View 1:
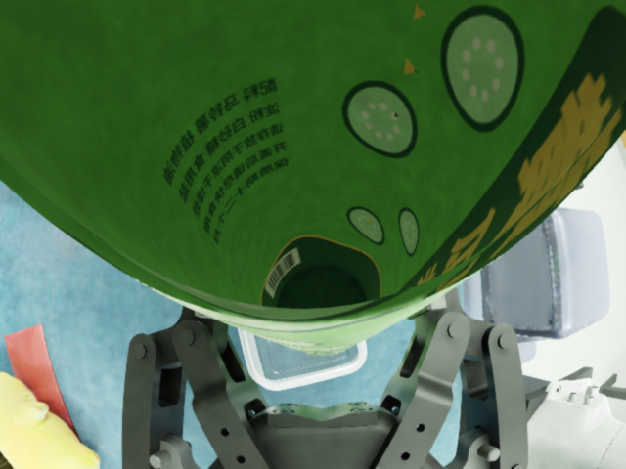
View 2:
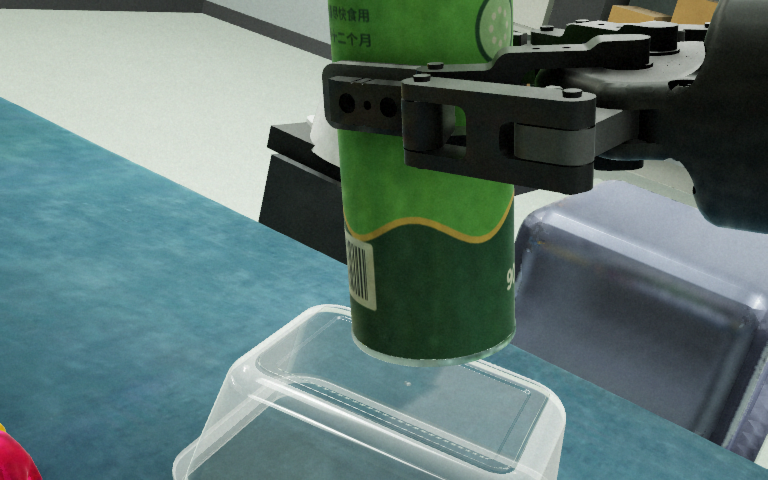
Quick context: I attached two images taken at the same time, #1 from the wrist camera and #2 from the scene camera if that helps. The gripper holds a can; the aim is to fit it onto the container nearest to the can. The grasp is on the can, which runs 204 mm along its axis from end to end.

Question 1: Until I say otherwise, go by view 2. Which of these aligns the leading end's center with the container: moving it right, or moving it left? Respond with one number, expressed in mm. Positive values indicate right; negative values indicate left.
-4.4
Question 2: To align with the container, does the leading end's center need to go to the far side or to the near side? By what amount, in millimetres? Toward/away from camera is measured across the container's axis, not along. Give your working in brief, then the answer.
Leading end at [433, 328], container at [407, 379]
Gap along the axis ≈ 17.0 mm
Pushed straight on, it lands at [422, 365]
Its miss has a component of 18.2 px to the far side
Scale that way ≈ 1.2 px/mm
Offset = 18.2 / 1.2 = 15.2 mm
Answer: Near side, 15.2 mm
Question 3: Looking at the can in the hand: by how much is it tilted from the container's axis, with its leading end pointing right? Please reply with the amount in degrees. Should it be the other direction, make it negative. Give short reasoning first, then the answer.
Leading end at [433, 328]
50 mm back along its center line: [428, 209]
If it were straight, that would be at [466, 213]
The difference has a component of 37.2 px left
At about 2.65 px/mm, that's 37.2 / 2.65 = 14.0 mm
Its rear end leans asin(14.0 / 50) = 16° that way, so its leading end points right
Answer: +16
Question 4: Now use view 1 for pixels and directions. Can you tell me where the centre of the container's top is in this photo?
[298, 311]
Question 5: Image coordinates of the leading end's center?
[322, 309]
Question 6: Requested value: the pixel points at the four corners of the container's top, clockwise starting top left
[229, 250], [335, 228], [367, 366], [262, 391]
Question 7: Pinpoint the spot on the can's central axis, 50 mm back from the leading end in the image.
[321, 292]
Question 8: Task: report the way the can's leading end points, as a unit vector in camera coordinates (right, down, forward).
[0.05, 0.44, 0.90]
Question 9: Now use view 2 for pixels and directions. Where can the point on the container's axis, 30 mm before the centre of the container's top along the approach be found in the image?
[426, 311]
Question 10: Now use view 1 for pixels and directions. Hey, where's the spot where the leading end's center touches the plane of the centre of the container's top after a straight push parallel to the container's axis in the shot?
[319, 308]
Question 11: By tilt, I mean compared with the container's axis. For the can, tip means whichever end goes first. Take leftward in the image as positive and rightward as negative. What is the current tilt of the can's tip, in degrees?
-8°
